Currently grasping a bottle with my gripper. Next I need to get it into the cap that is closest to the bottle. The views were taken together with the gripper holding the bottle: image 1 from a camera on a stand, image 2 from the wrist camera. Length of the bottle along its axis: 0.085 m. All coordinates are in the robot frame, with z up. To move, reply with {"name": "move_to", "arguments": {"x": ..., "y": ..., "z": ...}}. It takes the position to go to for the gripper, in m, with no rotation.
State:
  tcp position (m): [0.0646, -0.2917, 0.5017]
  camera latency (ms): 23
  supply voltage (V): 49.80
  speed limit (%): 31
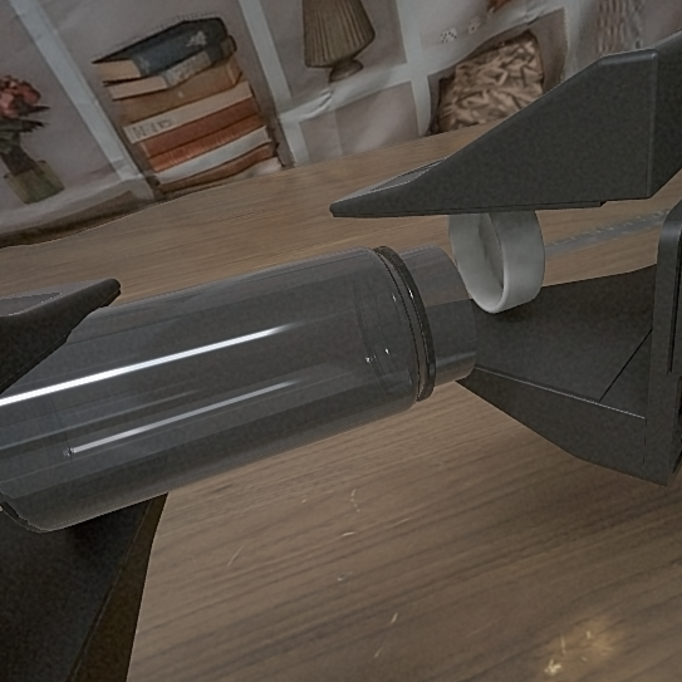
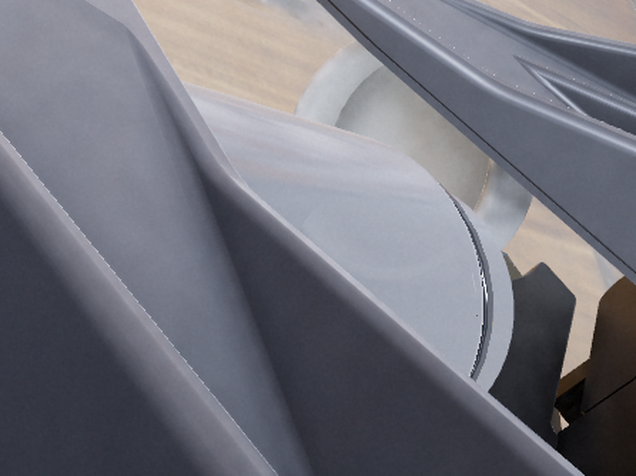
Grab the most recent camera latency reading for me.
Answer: 23 ms
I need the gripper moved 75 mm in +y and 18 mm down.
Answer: {"name": "move_to", "arguments": {"x": 0.0646, "y": -0.2167, "z": 0.4837}}
